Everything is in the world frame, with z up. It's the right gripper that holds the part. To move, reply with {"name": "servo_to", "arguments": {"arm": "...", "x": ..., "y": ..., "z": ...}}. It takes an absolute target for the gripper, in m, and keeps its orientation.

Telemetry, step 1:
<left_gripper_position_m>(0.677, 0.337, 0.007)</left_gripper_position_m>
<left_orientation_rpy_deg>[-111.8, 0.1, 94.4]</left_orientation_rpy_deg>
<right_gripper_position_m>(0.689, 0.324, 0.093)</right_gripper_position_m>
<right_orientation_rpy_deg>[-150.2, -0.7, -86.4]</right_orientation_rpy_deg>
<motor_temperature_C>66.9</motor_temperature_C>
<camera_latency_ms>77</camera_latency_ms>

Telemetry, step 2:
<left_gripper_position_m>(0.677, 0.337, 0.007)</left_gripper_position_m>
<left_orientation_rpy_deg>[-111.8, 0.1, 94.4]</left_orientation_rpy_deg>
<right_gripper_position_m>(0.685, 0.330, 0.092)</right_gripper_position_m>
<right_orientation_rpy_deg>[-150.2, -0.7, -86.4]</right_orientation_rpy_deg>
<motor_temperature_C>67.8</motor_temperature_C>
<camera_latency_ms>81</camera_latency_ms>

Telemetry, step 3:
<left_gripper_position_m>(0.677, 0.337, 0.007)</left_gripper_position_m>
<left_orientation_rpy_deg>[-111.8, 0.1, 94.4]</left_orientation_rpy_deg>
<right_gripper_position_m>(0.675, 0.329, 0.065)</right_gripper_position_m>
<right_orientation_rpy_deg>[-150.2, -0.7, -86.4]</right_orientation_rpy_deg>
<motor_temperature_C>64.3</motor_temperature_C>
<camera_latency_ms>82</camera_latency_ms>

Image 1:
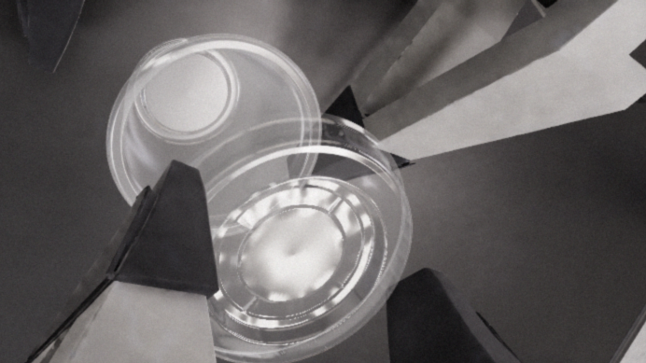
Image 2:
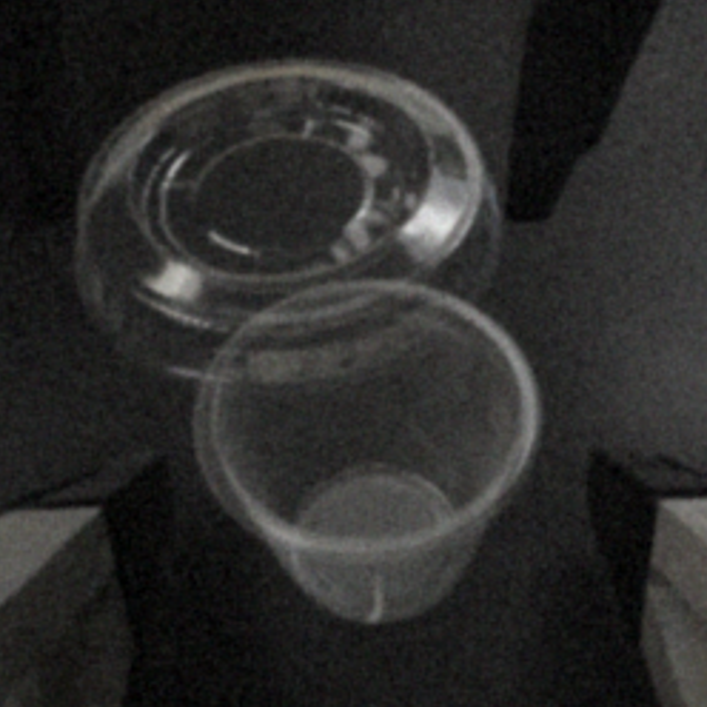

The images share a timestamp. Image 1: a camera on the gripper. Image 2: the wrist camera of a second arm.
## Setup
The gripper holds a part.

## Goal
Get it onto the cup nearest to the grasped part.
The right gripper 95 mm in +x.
{"name": "servo_to", "arguments": {"arm": "right", "x": 0.770, "y": 0.329, "z": 0.065}}

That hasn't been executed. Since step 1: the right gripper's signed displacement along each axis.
(-0.014, 0.005, -0.028)

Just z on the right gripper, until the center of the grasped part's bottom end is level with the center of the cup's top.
{"name": "servo_to", "arguments": {"arm": "right", "x": 0.675, "y": 0.329, "z": 0.038}}
